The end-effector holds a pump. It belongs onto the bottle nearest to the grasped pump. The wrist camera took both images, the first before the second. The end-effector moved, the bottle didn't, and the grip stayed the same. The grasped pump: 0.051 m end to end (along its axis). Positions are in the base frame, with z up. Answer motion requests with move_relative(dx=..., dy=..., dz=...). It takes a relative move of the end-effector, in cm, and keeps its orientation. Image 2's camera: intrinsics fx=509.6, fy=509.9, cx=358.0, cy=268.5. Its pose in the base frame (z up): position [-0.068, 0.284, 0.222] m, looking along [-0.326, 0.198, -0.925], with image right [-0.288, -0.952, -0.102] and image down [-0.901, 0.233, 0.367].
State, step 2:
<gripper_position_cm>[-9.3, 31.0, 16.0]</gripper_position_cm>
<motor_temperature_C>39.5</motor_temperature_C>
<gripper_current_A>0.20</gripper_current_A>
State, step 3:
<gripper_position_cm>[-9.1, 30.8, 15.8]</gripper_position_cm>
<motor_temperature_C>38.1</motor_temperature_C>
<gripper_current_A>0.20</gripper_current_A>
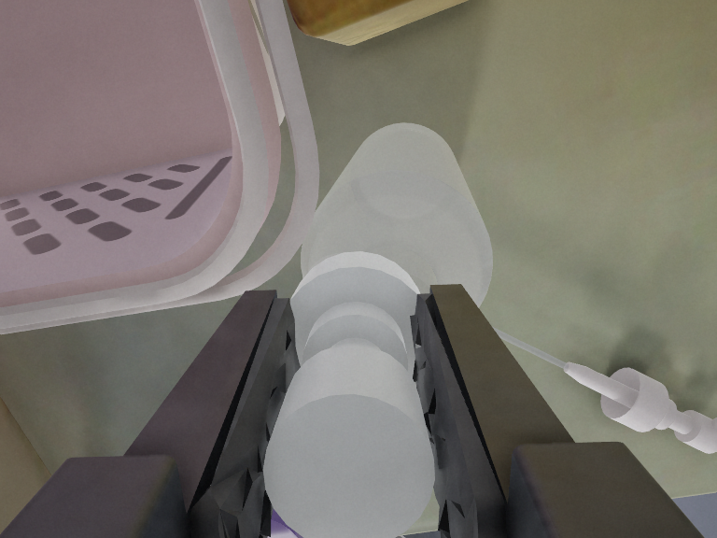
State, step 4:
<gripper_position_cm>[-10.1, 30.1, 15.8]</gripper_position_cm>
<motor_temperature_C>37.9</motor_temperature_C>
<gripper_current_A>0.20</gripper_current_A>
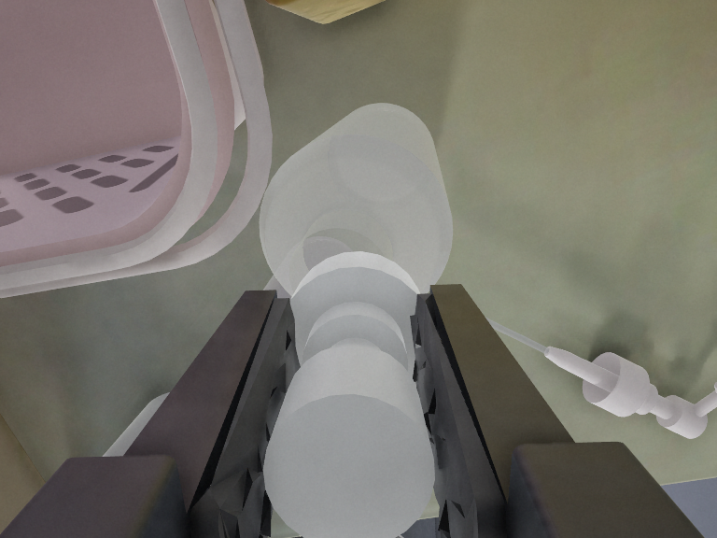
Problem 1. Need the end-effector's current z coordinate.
15.8 cm
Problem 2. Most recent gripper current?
0.20 A
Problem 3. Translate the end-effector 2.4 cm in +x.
move_relative(dx=2.4, dy=0.0, dz=0.0)
